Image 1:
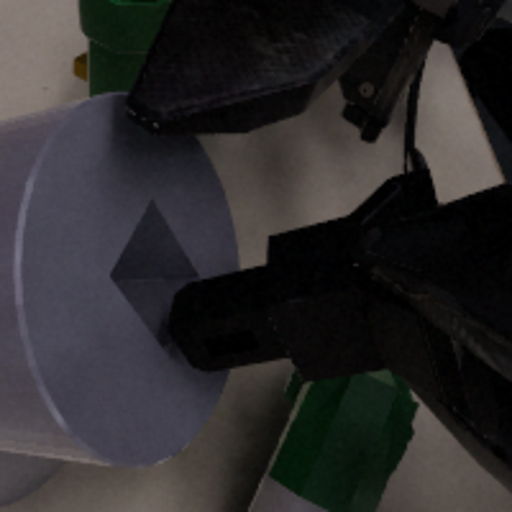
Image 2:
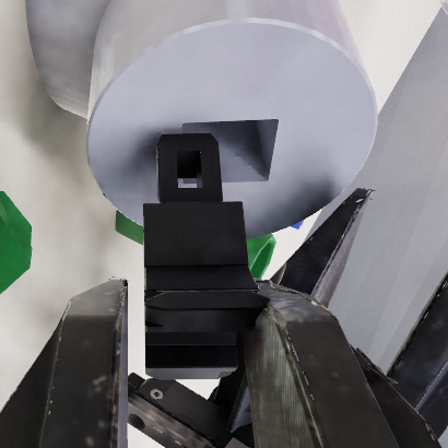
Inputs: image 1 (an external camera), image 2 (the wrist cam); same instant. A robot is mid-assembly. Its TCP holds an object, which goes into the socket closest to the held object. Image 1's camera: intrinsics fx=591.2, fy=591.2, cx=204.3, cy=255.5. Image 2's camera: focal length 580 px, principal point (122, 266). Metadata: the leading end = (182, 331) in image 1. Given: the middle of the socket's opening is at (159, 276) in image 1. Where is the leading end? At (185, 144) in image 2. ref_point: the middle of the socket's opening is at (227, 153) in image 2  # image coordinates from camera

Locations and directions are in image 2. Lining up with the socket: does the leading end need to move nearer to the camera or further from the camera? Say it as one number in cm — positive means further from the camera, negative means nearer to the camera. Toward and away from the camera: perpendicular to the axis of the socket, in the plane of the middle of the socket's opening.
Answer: +0.5
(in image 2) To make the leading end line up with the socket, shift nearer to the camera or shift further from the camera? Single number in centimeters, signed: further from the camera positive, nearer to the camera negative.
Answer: +0.5
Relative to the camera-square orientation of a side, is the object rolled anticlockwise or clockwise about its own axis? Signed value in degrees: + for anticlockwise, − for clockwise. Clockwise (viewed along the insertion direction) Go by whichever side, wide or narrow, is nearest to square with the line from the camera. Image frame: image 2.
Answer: -5.4
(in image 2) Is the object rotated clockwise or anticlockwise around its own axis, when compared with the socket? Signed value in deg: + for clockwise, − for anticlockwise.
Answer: +2.3
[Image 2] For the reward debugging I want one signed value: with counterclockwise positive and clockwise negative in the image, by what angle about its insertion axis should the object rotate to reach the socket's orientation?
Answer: 2.3°
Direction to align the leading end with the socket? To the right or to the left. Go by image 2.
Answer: right
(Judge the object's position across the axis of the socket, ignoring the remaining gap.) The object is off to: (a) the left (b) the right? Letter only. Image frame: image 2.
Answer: a
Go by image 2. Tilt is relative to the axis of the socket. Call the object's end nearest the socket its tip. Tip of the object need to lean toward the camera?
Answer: No
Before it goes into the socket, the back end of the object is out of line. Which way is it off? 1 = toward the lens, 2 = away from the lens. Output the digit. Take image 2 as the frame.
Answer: 2
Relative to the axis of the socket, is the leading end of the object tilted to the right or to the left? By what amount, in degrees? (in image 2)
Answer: 1.2° right
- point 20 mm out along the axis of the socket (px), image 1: (270, 270)
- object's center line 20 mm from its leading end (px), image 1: (296, 306)
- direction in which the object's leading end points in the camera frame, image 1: [-0.91, 0.23, 0.35]
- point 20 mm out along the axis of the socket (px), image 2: (236, 224)
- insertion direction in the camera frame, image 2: [0.02, -0.80, 0.60]
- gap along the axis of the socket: 0.2 cm
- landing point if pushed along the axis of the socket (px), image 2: (185, 139)
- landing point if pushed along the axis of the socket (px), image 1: (173, 331)
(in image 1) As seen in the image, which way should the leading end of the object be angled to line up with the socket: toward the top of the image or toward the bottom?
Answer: top
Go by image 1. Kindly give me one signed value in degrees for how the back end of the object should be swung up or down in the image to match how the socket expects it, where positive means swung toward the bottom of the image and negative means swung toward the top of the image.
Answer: +10.3°
